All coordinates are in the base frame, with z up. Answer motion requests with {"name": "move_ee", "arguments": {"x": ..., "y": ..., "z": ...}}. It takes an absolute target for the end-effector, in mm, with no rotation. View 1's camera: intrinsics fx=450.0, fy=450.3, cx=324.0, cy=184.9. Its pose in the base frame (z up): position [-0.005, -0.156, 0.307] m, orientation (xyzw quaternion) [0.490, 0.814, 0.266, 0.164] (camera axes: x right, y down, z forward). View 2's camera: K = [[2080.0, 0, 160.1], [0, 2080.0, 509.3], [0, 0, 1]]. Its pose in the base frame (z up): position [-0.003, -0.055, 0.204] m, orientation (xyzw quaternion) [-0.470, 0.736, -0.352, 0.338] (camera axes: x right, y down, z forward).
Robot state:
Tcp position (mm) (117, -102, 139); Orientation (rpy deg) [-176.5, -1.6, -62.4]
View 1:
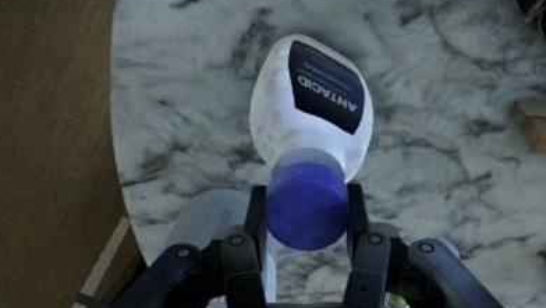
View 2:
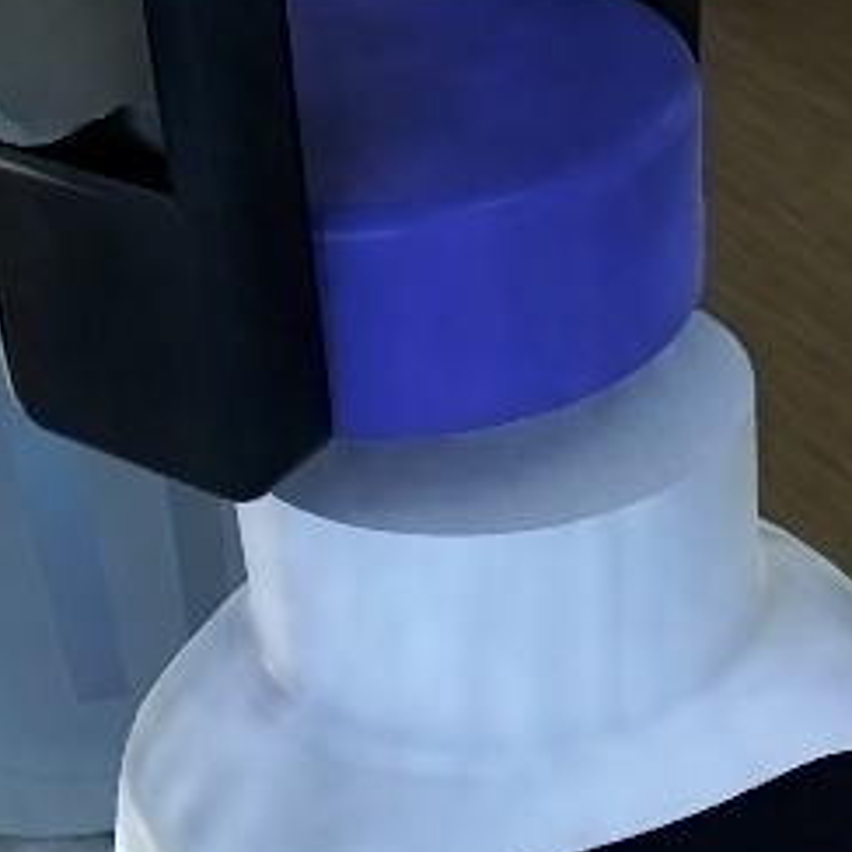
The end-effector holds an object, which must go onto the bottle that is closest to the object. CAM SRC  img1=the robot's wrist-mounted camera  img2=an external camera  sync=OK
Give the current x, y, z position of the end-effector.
(117, -102, 139)
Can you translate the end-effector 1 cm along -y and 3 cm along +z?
{"name": "move_ee", "arguments": {"x": 117, "y": -112, "z": 169}}
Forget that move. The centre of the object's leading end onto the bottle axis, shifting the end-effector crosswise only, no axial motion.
{"name": "move_ee", "arguments": {"x": 112, "y": -105, "z": 139}}
